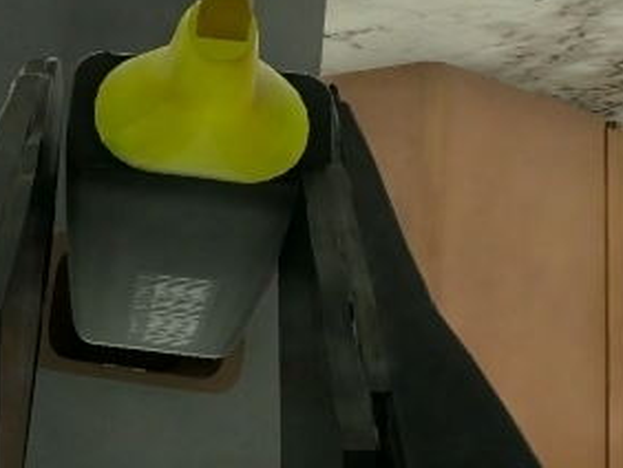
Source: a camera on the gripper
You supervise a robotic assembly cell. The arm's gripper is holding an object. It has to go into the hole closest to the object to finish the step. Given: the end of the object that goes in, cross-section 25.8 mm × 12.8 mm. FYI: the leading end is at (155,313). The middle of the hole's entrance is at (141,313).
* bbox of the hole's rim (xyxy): [43, 243, 232, 382]
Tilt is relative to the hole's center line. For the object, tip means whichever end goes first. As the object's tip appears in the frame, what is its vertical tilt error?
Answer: Tip tilted down
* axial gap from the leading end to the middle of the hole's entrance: 6.0 mm
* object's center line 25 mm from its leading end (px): (166,263)
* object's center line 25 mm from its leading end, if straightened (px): (223,318)
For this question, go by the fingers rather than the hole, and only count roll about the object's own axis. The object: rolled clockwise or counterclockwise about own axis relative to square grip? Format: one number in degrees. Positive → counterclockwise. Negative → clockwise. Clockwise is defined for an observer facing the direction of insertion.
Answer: 0
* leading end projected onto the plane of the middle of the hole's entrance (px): (141,312)
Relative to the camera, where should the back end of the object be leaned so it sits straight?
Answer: Away from the camera
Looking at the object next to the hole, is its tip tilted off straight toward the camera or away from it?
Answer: Its tip is tilted off away from the camera.
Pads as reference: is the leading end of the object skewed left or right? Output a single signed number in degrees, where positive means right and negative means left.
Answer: -4
